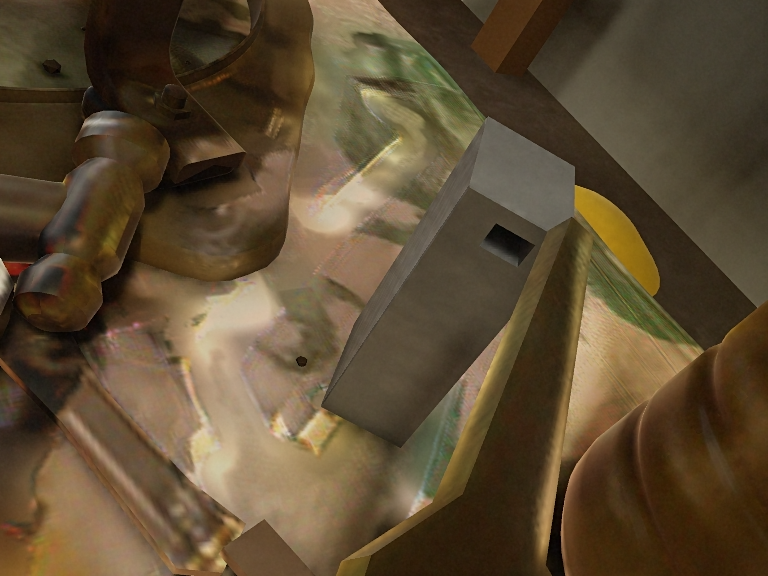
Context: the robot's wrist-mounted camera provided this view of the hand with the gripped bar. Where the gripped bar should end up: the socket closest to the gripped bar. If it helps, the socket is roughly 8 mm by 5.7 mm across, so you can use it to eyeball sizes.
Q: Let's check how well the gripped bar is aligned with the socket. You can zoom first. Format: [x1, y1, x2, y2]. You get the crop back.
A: [388, 20, 768, 400]
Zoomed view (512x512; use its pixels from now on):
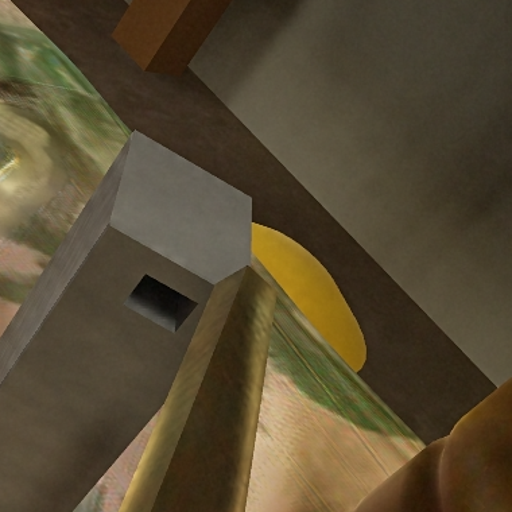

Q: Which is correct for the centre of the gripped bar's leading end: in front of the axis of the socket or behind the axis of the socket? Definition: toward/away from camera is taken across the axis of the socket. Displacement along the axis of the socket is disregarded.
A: in front

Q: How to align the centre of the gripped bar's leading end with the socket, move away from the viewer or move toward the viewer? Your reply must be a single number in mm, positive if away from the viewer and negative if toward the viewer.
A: 12.6

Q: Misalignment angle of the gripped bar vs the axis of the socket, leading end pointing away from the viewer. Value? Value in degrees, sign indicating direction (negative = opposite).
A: -8

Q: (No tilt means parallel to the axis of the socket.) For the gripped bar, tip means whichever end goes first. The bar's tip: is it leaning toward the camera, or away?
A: toward

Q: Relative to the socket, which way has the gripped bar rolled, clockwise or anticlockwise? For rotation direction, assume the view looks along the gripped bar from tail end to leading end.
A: clockwise
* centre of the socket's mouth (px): (160, 304)
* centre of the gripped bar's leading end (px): (246, 286)
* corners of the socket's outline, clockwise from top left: (145, 273), (198, 303), (174, 333), (122, 304)
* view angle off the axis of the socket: 32°
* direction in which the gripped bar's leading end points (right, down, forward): [0.34, -0.66, 0.67]
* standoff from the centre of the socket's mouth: 15.2 mm
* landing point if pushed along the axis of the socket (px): (247, 222)
